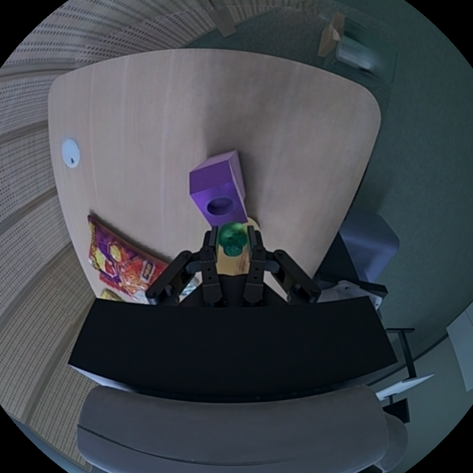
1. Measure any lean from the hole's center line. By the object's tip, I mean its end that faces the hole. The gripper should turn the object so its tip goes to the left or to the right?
So the tip goes to the left.

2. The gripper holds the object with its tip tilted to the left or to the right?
The tip is tilted to the right.

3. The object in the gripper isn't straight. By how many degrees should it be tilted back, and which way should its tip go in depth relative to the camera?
11°, tip toward the camera

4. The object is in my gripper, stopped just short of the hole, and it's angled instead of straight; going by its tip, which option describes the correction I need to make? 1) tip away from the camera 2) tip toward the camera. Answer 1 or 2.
2

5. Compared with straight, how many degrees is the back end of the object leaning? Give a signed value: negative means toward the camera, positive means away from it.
-11°

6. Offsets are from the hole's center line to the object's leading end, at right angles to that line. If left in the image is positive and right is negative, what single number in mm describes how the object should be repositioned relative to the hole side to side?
+9.1 mm

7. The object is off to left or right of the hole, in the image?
Right
